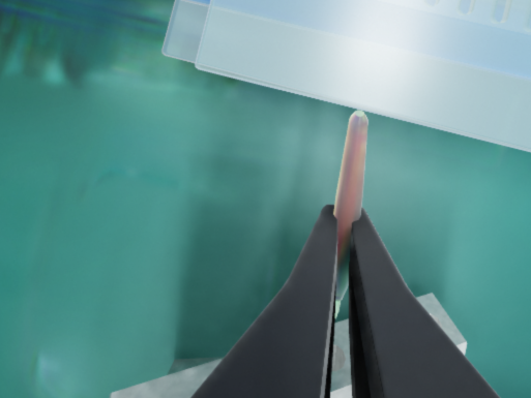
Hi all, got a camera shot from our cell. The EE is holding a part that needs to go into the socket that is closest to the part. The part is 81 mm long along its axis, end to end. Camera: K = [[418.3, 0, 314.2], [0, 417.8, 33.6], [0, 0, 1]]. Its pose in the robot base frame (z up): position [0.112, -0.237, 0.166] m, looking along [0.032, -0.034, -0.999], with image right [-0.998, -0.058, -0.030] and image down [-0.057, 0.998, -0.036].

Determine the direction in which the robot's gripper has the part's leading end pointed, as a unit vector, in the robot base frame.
[0.00, 0.82, -0.58]
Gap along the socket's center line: 0.012 m
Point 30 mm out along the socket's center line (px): (338, 276)
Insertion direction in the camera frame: [-0.05, 0.96, 0.29]

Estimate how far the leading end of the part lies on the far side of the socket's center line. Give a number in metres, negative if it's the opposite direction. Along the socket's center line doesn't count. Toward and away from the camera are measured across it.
0.003

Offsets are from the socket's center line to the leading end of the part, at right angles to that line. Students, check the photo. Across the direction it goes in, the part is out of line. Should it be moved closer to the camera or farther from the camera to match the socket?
Closer
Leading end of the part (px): (334, 317)
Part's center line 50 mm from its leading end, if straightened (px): (346, 169)
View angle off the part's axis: 23°
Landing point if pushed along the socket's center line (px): (332, 346)

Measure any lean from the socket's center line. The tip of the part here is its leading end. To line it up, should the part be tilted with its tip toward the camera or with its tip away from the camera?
Tilt it 16° with its tip toward the camera.

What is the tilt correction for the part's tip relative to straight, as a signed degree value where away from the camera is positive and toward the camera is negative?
-16°

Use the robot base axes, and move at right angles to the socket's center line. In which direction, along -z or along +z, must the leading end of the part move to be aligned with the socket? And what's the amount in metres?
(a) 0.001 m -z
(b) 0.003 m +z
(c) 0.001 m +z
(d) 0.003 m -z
b

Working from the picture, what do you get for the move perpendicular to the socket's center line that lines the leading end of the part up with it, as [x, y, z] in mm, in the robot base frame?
[0.0, 1.0, 3.0]
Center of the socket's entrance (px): (332, 357)
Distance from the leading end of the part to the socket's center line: 0.003 m
